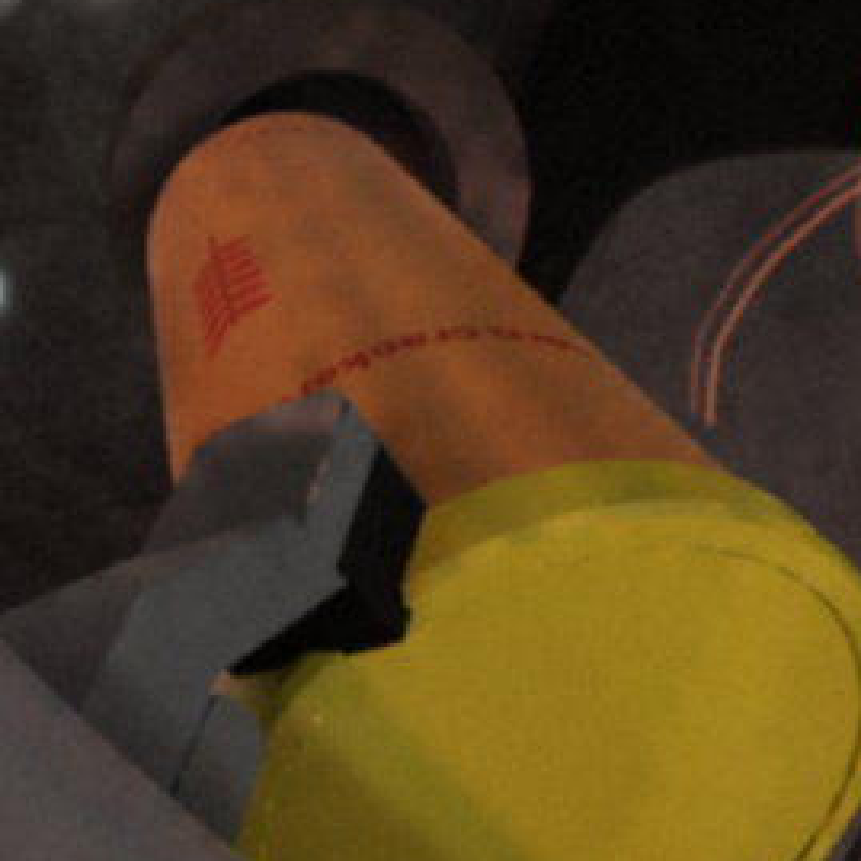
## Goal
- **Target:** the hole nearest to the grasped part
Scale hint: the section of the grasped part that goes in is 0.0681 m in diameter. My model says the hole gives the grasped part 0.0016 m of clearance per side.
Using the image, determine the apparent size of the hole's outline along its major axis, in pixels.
276 px
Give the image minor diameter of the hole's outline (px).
261 px
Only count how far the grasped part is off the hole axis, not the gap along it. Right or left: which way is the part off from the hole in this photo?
It's off to the left.
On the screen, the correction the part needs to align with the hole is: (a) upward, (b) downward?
(a) upward
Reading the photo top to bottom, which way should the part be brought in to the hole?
Toward the top
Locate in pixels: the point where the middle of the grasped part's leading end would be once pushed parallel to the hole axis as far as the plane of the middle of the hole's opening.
(275, 234)
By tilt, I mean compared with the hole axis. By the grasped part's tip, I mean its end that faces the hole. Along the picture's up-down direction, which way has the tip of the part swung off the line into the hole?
Upward
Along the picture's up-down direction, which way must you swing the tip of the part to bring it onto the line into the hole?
Downward
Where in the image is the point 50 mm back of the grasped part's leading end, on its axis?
(318, 314)
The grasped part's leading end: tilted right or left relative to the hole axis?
Right
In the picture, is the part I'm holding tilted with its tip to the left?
No
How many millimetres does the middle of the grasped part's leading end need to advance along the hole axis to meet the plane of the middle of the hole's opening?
Unclear at this size: roughly 2 to 34 mm. A closer look would help.
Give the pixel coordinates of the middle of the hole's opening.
(327, 208)
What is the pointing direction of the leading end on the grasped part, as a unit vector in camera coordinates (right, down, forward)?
[-0.26, -0.25, 0.93]
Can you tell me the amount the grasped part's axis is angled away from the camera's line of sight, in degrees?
18°
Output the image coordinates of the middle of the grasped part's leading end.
(284, 246)
